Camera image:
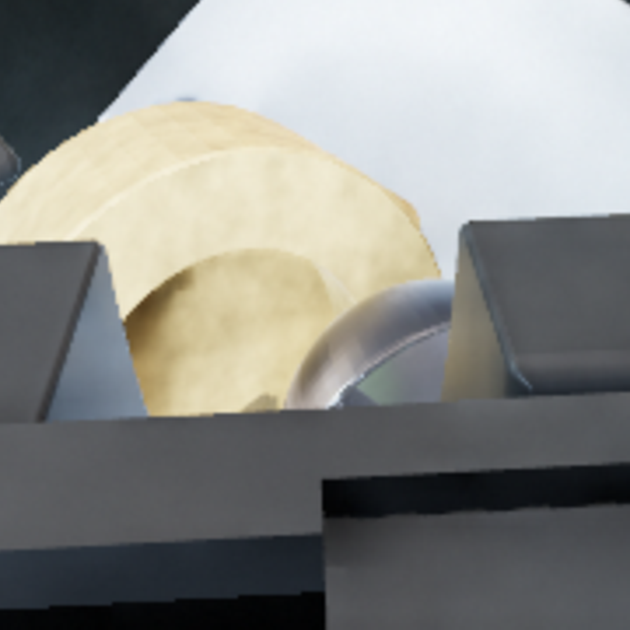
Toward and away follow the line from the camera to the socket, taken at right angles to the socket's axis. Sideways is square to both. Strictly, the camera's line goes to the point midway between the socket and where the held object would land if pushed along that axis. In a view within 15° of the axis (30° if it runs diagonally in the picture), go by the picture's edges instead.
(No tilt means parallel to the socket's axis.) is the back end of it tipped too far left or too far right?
left

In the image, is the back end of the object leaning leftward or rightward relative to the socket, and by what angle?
Leftward, 14°

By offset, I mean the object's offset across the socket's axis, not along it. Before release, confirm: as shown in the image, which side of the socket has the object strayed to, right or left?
Right

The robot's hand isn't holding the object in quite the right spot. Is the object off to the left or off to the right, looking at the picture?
It's off to the right.

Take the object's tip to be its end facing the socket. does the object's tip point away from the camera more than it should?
no

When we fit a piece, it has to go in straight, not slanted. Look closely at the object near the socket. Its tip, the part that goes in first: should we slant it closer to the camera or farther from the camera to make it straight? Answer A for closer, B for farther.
B

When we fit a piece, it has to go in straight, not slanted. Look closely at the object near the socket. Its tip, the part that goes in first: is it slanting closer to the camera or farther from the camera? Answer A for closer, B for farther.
A
